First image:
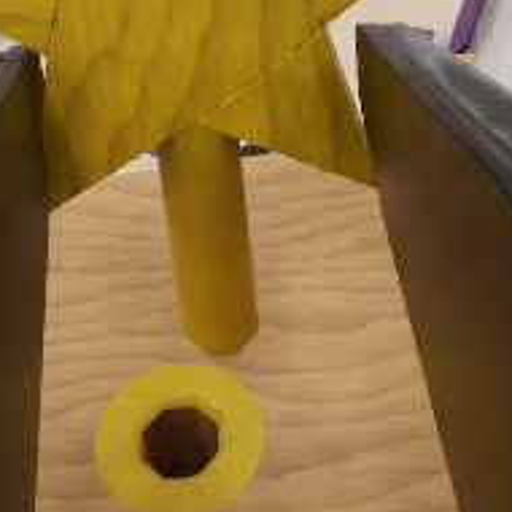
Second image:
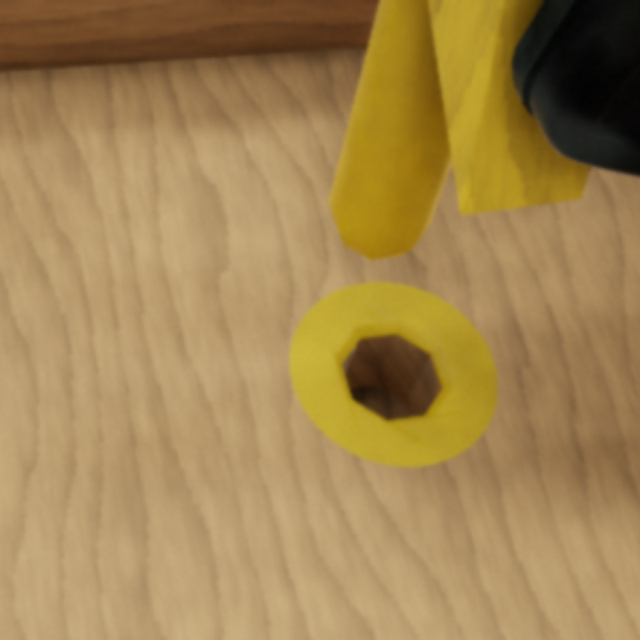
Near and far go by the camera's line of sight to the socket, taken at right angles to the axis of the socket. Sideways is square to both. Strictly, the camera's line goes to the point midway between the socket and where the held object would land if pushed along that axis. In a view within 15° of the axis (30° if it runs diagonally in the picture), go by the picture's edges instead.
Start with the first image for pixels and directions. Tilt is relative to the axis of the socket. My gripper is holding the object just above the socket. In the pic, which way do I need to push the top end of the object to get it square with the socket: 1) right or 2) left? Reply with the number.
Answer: 2
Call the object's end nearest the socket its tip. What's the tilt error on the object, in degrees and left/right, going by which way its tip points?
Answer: 3.9° left
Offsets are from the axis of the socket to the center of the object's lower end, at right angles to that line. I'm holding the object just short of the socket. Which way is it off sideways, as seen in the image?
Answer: Right.
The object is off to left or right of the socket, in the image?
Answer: Right
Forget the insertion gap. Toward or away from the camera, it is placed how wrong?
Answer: Too far away from the camera
